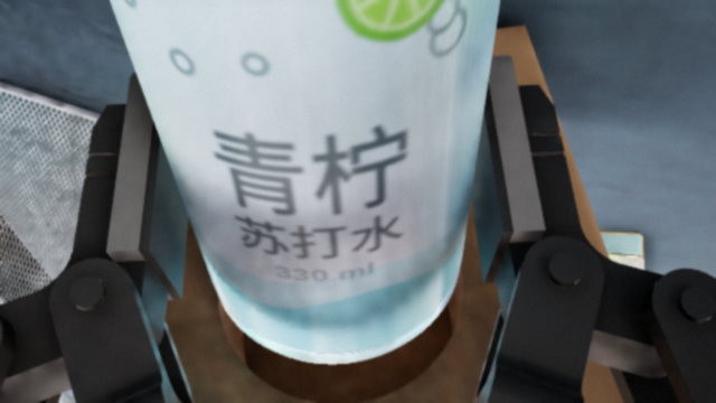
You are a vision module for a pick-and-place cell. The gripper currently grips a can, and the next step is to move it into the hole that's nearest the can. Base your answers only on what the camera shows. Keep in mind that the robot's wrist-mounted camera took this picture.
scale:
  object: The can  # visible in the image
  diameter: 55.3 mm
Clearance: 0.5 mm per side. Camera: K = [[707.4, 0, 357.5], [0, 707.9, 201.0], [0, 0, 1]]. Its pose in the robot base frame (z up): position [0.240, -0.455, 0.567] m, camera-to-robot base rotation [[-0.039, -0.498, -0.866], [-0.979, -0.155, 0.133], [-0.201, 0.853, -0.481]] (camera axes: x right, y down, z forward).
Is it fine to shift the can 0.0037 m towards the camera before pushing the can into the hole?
Not yet. Swing the can's back end 8 deg towards the camera, pivoting on its leading end. Then make that move, and guide it straight in.

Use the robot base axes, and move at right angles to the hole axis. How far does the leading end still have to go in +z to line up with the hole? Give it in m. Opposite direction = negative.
+0.0035

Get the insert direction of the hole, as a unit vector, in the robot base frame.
[-1.00, 0.00, 0.00]

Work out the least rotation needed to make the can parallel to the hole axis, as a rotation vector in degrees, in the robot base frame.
[0, -8, -1]

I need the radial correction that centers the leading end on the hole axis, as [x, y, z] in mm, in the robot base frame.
[0.0, -1.1, 3.5]
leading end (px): [336, 254]
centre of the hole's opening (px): [339, 280]
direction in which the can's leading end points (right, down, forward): [0.03, 0.62, 0.78]
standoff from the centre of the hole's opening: 0.0060 m
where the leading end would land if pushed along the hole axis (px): [338, 266]
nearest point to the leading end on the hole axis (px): [338, 269]
